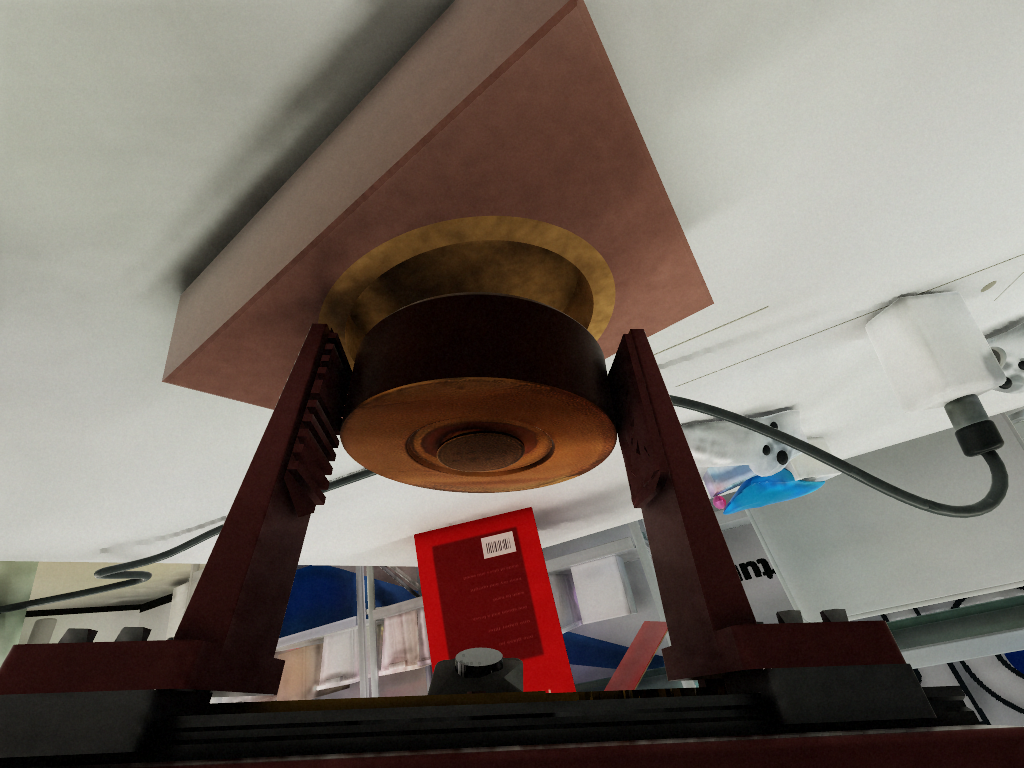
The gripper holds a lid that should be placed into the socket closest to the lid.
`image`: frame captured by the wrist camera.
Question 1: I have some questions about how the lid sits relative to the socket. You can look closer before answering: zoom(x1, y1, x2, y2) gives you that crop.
zoom(270, 80, 690, 500)
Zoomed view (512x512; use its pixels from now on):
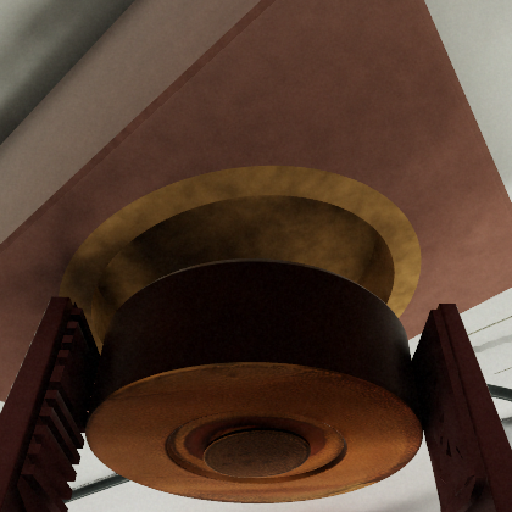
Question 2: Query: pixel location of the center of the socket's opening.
(250, 313)
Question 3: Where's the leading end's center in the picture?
(259, 356)
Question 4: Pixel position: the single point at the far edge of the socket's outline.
(264, 381)
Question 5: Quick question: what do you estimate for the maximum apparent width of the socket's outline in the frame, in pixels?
307 px
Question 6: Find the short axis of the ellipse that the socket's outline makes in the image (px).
186 px
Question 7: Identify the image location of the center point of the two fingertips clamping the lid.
(258, 335)
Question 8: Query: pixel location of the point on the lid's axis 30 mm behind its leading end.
(257, 458)
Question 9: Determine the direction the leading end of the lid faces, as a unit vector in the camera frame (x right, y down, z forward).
[-0.02, -0.85, 0.53]
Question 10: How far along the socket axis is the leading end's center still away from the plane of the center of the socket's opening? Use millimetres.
15 mm
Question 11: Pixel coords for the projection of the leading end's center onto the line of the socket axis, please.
(259, 356)
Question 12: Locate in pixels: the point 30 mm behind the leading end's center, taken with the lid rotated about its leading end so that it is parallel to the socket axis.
(280, 458)
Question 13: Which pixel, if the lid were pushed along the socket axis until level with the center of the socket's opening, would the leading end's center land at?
(250, 312)
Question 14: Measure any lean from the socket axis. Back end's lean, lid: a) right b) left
b
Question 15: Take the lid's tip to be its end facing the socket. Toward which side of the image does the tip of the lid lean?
Right
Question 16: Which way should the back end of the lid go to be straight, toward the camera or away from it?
Away from the camera, by 3°.
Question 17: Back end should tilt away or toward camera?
away
